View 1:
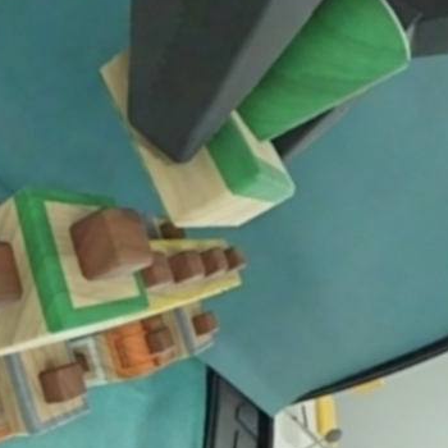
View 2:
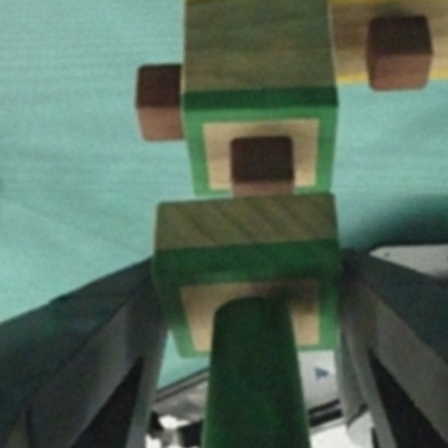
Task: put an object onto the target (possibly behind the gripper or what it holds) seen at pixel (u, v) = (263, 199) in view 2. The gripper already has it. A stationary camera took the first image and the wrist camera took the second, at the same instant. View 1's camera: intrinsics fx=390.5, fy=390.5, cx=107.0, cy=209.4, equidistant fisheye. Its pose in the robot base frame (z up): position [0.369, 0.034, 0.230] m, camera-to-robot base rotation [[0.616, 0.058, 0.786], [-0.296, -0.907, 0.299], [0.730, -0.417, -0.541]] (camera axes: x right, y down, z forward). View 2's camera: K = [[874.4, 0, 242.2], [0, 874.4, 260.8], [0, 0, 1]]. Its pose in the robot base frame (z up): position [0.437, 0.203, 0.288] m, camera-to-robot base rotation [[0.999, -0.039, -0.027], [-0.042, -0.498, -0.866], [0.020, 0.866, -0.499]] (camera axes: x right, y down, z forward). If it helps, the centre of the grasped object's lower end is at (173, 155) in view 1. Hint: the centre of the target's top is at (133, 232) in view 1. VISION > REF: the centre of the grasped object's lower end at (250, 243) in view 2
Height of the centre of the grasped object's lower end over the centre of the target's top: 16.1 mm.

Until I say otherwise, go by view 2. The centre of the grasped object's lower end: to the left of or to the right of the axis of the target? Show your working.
Leading end at (250, 243), target at (263, 199)
Gap along the axis ≈ 16.1 mm
Pushed straight on, it lands at (248, 174)
Its miss has a component of 13.9 px to the left
Scale that way ≈ 4.95 px/mm
Offset = 13.9 / 4.95 = 2.8 mm
Final answer: Left

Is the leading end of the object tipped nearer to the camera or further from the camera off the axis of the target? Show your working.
If it were straight, the object would be seen about 59° from end-on
It's seen about 56° from end-on
Its tail end leans 59 - 56 = 3° nearer to the camera, so its leading end points further from the camera
Final answer: Further

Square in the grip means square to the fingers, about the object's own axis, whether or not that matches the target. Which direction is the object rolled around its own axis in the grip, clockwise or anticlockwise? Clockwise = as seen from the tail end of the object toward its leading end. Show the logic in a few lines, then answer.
Across its leading end, its midline runs from (167, 249) to (334, 238)
Square in the fingers, that would run from (167, 247) to (334, 240)
So it's rolled about 2° anticlockwise
Final answer: Anticlockwise

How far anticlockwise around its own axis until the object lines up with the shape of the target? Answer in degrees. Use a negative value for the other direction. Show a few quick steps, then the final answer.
Across its leading end, its midline runs from (167, 249) to (334, 238)
Matched to the target, that would run from (167, 247) to (334, 240)
So it's rolled about 2° anticlockwise
Final answer: -2

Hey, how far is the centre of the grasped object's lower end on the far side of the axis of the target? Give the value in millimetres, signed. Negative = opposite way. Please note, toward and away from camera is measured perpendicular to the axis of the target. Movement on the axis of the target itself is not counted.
-9.3

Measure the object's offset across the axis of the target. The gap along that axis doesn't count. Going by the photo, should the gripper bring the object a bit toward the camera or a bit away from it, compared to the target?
A bit away from the camera, 9.3 mm.
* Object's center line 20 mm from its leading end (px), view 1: (259, 97)
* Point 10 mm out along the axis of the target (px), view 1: (171, 213)
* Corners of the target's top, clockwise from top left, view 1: (105, 203), (139, 207), (158, 259), (124, 262)
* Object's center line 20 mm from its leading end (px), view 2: (253, 337)
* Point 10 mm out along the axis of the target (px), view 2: (264, 241)
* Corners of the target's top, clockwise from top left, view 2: (230, 183), (294, 180), (293, 215), (234, 217)
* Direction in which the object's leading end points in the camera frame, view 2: [-0.02, -0.84, 0.55]
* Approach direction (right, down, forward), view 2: [-0.02, -0.87, 0.50]
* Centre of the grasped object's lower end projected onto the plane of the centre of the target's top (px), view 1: (111, 192)
